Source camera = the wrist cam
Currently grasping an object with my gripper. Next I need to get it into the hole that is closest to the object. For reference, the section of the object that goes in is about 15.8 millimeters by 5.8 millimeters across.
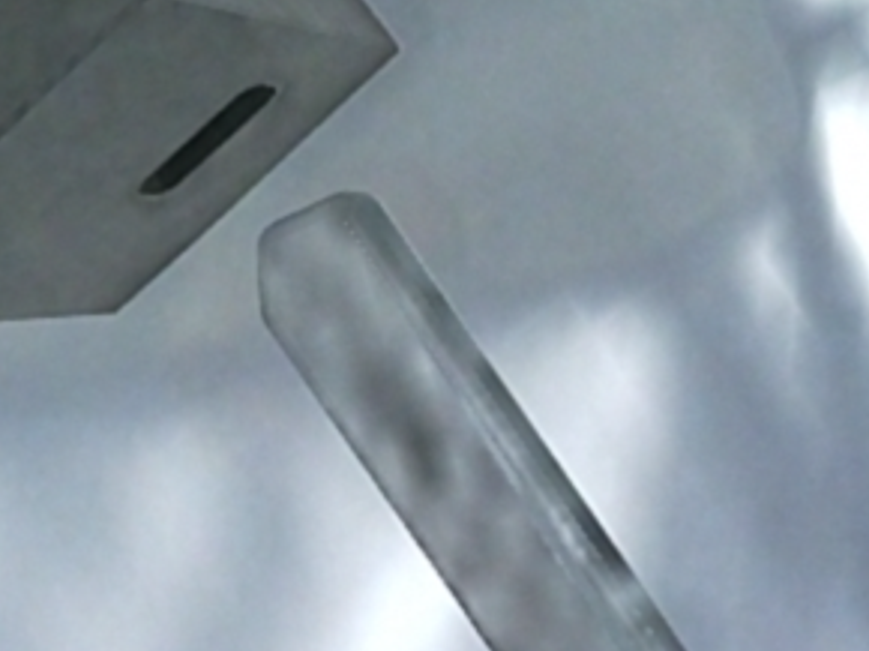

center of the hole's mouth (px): (207, 140)
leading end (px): (285, 215)
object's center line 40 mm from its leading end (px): (530, 567)
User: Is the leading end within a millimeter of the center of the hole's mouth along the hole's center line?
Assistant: no
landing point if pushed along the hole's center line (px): (220, 123)
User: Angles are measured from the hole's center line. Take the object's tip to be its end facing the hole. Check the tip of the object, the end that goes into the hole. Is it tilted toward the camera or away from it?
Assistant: Toward the camera
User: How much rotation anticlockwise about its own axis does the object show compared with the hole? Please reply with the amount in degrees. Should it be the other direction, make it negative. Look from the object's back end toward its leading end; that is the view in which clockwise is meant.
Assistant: 6
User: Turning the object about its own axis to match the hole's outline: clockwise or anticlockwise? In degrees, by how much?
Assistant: clockwise, 6 deg
